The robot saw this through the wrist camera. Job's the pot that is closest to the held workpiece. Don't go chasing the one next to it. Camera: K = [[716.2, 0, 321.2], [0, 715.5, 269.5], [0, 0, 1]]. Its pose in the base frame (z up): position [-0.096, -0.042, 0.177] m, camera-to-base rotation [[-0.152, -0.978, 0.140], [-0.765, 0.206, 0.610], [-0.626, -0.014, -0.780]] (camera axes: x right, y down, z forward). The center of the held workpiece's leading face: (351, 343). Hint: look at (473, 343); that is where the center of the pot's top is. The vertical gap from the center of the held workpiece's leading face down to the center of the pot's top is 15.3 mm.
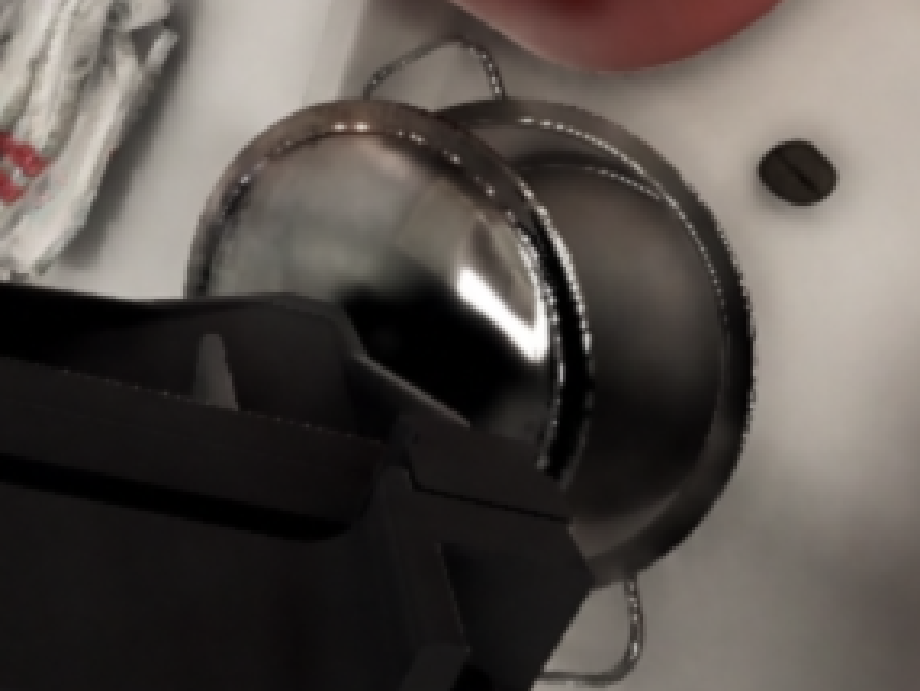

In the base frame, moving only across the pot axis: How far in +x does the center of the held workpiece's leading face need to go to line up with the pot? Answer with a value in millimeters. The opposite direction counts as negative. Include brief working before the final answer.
Move down in the image ≈ 3.1 mm, along [-1.00, 0.04, 0.00]
Move away from the camera ≈ -19.1 mm, along [0.04, 1.00, 0.00]
x: 3.1 × -1.0 + -19.1 × 0.04 = -3.9 mm
Answer: -3.9
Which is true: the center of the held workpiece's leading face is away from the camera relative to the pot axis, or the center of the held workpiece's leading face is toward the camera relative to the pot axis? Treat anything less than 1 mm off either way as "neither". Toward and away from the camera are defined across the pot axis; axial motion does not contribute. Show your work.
Leading end at (351, 343), pot at (473, 343)
Gap along the axis ≈ 15.3 mm
Pushed straight on, it lands at (392, 338)
Its miss has a component of 78.9 px away from the camera
Scale that way ≈ 4.14 px/mm
Offset = 78.9 / 4.14 = 19.1 mm
Answer: Away
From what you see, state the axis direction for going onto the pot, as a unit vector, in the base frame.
[0.00, 0.00, -1.00]
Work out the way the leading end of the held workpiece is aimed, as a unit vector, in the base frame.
[0.12, 0.00, -0.99]
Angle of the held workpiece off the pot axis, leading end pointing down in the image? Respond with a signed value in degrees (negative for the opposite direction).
-7
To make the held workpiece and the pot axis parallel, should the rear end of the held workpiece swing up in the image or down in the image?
Up
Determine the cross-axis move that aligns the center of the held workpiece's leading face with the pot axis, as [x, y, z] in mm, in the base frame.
[-3.8, -18.9, 0.0]
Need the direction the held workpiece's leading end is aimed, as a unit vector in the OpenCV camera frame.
[0.60, -0.10, 0.79]
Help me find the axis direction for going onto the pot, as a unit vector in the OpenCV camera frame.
[0.63, 0.01, 0.78]
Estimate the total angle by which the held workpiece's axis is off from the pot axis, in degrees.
7°
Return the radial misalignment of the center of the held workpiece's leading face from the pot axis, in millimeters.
19.3 mm
